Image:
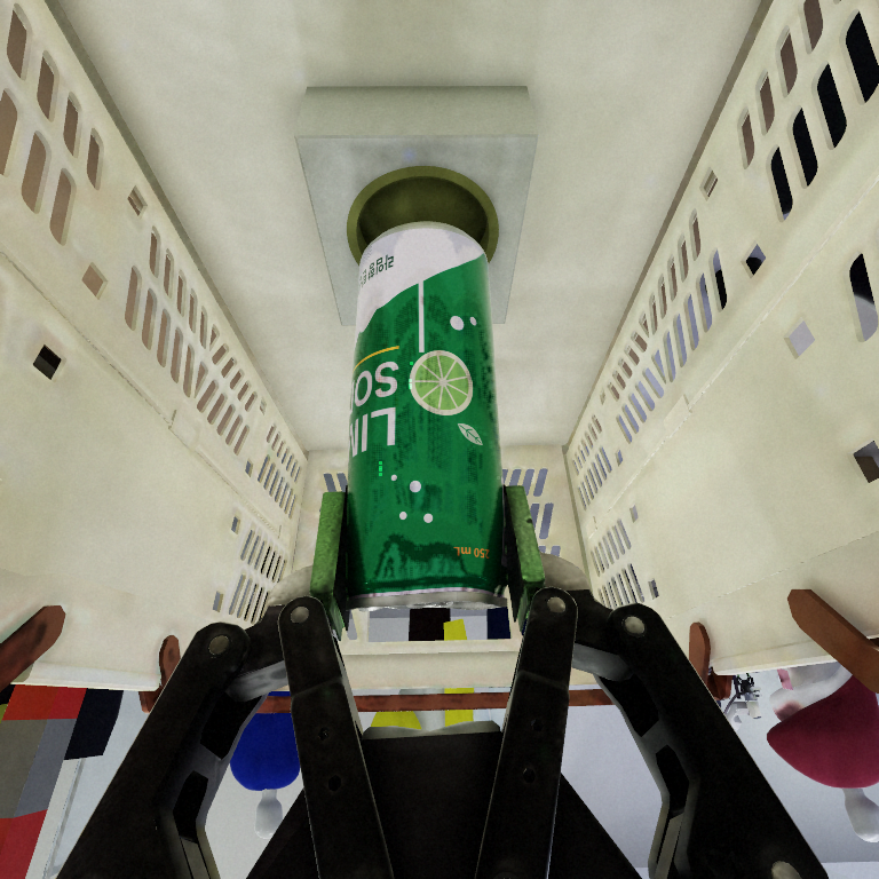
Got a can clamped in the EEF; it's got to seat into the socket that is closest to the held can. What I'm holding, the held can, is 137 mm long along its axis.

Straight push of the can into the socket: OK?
No. Swing the can's tail end 10° to the near side, pivoting on its leading end. Move the can 5.3 mm to the near side. Then push it straight in.
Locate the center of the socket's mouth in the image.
(423, 239)
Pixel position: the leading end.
(424, 260)
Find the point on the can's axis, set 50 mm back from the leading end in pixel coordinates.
(425, 367)
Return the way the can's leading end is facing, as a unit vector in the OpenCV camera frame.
[-0.02, -0.94, 0.34]
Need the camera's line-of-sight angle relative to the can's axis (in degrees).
49°
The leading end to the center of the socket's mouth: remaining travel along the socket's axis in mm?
6.6 mm
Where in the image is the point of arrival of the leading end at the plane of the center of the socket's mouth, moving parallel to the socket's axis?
(424, 250)
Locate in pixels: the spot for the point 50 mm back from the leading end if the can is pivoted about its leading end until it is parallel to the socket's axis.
(424, 353)
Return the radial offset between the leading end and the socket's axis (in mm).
5.3 mm
